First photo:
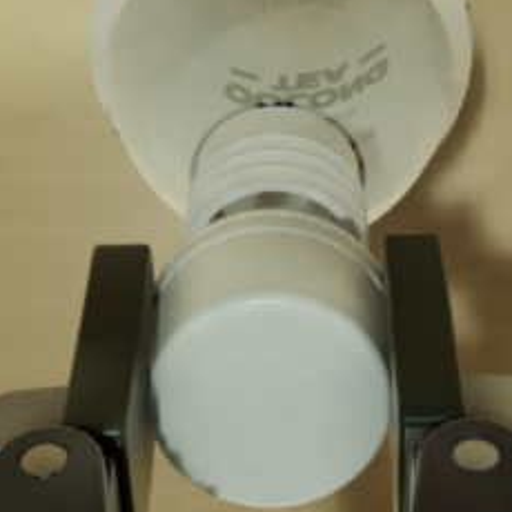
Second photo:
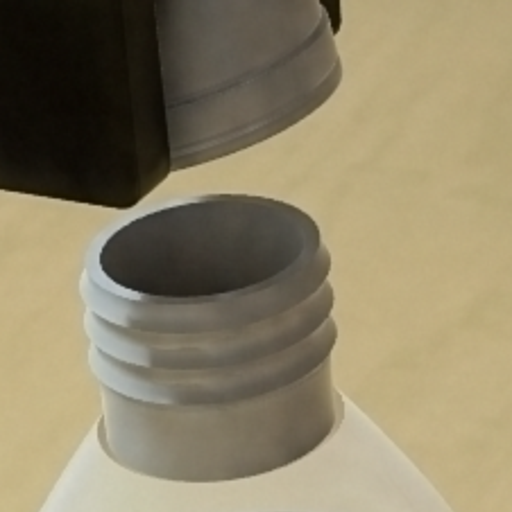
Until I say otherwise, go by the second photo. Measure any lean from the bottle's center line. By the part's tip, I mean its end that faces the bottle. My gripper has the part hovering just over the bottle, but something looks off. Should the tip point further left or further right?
Further left.

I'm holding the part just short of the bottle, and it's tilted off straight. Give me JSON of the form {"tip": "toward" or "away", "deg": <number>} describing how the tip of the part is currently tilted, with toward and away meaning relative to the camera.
{"tip": "toward", "deg": 6.5}

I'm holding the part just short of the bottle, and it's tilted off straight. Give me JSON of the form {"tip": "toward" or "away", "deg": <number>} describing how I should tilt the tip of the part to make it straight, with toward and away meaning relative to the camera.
{"tip": "away", "deg": 6.5}
